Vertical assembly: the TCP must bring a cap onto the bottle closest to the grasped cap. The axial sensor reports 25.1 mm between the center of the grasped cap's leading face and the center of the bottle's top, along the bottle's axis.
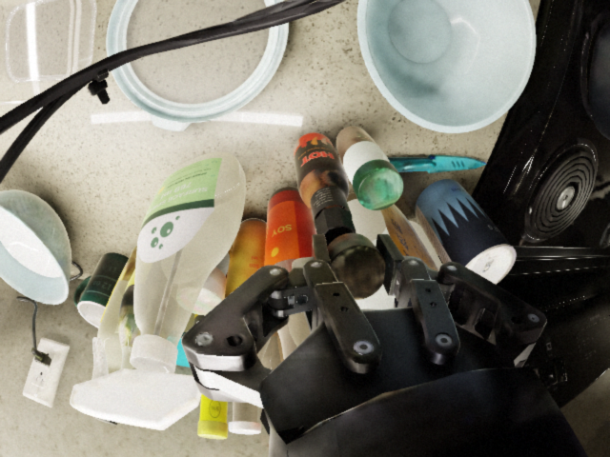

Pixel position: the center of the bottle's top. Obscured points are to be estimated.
[338, 239]

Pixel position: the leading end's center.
[350, 258]

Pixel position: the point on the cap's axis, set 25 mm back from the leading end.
[358, 275]

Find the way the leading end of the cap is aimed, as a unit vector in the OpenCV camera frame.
[-0.01, -0.26, 0.96]

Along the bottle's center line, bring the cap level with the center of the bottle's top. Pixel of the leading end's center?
[343, 232]

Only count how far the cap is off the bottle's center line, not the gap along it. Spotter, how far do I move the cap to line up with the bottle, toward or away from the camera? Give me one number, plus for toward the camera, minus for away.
-6 mm

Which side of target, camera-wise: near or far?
Near.

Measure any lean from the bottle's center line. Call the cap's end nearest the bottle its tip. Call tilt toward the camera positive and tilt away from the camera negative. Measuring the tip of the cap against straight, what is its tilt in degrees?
-25°

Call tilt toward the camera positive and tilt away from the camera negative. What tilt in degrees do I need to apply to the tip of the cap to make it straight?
+25°

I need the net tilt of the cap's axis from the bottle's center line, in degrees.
25°
